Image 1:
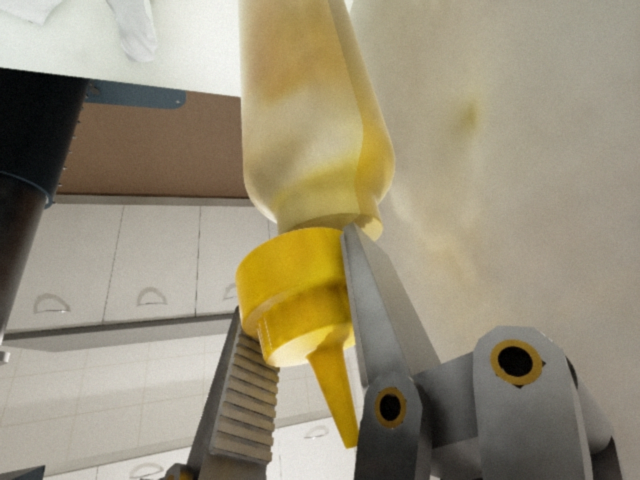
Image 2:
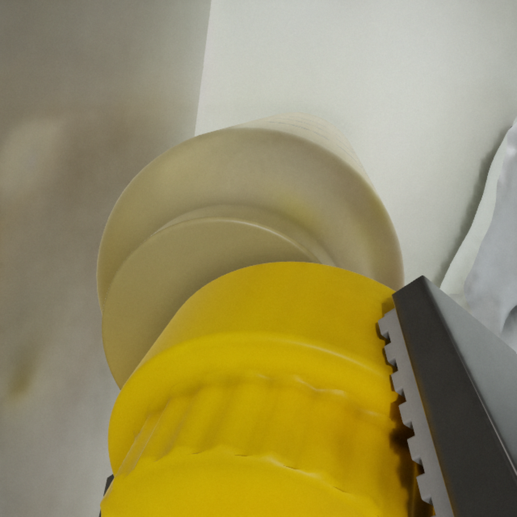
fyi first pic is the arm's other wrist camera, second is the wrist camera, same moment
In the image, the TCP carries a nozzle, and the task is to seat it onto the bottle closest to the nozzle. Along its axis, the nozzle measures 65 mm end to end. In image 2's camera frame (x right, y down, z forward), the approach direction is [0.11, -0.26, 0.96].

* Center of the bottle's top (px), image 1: (331, 240)
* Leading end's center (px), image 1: (299, 267)
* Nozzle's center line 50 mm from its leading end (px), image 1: (337, 393)
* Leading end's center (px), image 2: (306, 400)
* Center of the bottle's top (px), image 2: (223, 342)
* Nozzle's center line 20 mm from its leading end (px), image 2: (280, 493)
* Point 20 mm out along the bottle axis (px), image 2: (202, 392)
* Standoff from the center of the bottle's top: 13.3 mm
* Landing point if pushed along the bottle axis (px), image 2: (309, 366)
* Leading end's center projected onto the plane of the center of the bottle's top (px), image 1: (296, 240)

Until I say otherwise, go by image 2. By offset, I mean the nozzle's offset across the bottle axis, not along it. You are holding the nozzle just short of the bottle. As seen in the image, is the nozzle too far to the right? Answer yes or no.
Yes

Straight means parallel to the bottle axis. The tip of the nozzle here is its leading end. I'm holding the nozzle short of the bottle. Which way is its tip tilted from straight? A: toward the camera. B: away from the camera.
A

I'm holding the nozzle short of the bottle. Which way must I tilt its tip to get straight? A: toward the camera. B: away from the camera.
B

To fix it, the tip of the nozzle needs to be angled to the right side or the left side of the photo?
It needs to be angled to the left side.

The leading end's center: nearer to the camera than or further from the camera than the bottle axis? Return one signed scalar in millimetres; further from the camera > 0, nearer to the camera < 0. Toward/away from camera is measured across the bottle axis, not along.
+0.5

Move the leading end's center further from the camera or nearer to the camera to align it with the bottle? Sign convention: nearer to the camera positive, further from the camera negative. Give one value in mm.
+0.5

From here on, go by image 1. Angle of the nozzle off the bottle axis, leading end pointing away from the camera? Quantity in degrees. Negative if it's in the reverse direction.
+10

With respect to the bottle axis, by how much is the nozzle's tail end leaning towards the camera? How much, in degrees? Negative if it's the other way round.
+10
